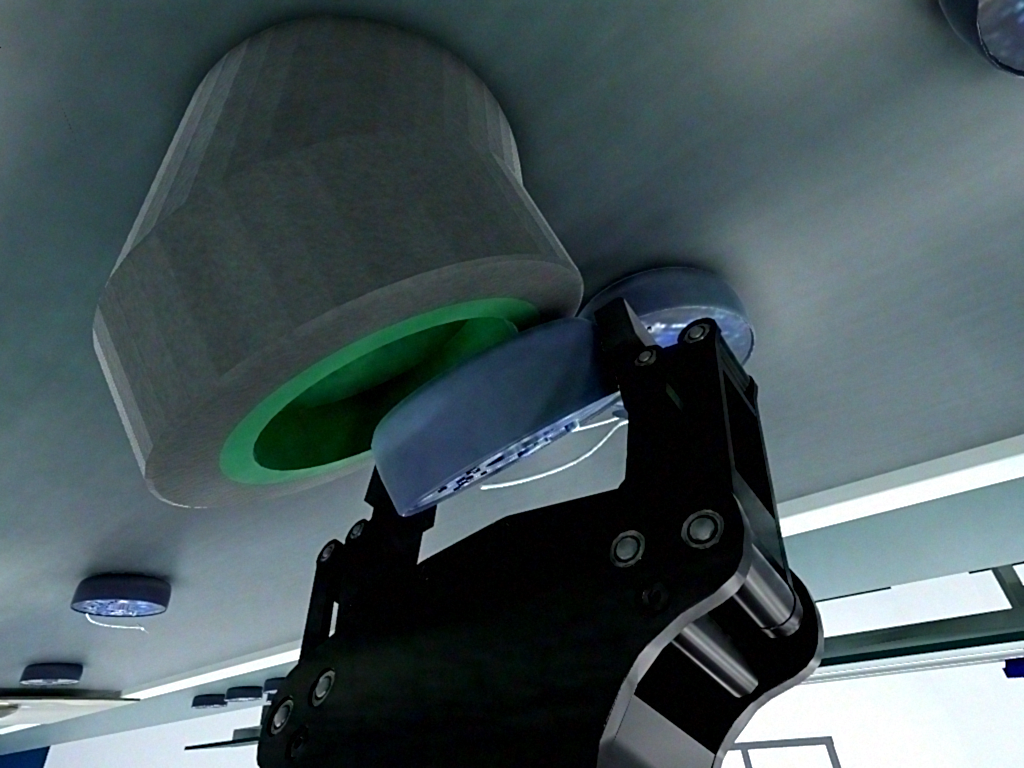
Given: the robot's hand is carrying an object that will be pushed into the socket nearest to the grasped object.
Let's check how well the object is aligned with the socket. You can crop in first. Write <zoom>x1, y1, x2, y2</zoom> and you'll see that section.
<zoom>150, 20, 780, 650</zoom>
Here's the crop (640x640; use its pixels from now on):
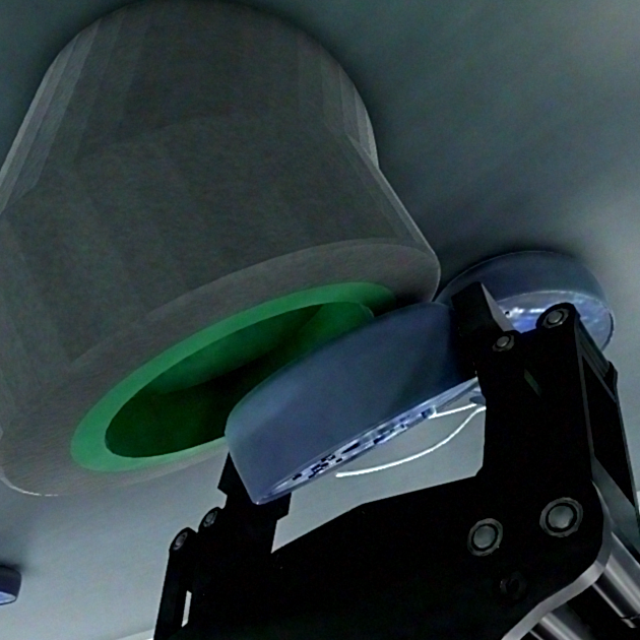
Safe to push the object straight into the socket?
No. Swing the object's rear end 3 degrees nearer to the camera, pivoting on its leading end. Shift the object 20.6 mm to the left and 4.6 mm nearer to the camera. Then slide it straight in.
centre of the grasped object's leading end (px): [338, 367]
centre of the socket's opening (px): [251, 386]
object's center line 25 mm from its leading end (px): [387, 456]
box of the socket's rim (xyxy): [104, 302, 374, 457]
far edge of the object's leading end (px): [341, 389]
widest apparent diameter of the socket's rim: 297 px
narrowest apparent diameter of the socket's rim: 91 px
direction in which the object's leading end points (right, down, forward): [-0.48, -0.86, 0.18]
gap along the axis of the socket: 4.8 mm
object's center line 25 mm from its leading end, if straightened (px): [388, 455]
